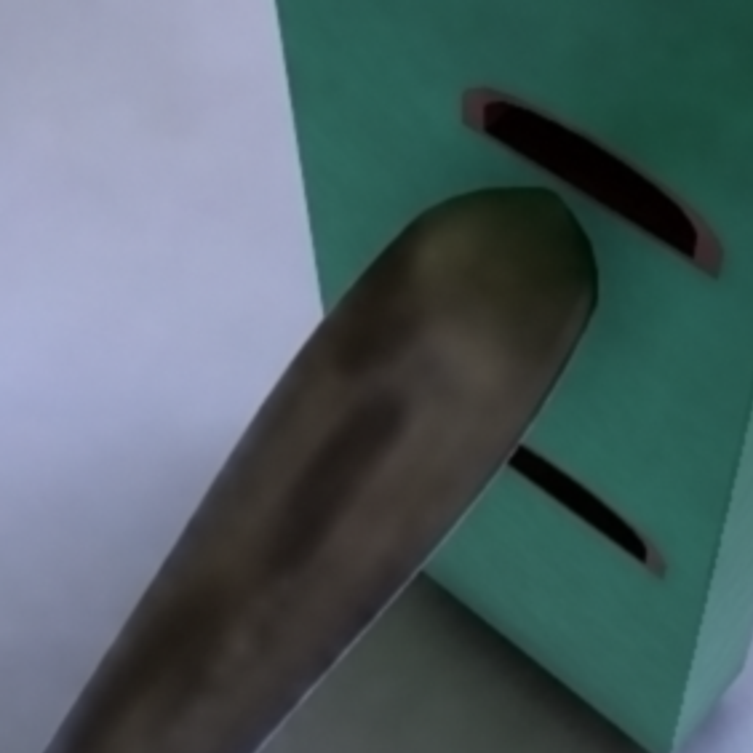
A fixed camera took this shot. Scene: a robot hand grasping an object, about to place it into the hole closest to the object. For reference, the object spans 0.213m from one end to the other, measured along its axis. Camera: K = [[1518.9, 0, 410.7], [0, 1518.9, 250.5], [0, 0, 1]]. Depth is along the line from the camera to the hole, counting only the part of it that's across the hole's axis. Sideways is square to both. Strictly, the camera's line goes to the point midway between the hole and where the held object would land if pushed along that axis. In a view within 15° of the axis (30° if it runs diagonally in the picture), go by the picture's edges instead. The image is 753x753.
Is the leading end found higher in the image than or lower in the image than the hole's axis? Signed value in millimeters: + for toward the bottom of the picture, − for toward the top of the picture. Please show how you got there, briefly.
Leading end at (549, 194), hole at (586, 166)
Gap along the axis ≈ 5.1 mm
Pushed straight in, it lands at (583, 162)
Its miss has a component of 5.2 px toward the top of the picture
Scale that way ≈ 10.77 px/mm
Offset = 5.2 / 10.77 = 0.5 mm
Answer: -0.5
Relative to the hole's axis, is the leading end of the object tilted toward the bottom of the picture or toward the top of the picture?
Up
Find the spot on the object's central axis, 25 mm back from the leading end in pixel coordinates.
(398, 406)
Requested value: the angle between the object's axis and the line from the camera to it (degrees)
62
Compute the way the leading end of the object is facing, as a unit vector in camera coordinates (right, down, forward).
[0.55, -0.74, 0.40]
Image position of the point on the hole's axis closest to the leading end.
(552, 198)
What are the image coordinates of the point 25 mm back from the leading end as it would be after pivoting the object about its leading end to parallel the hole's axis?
(361, 366)
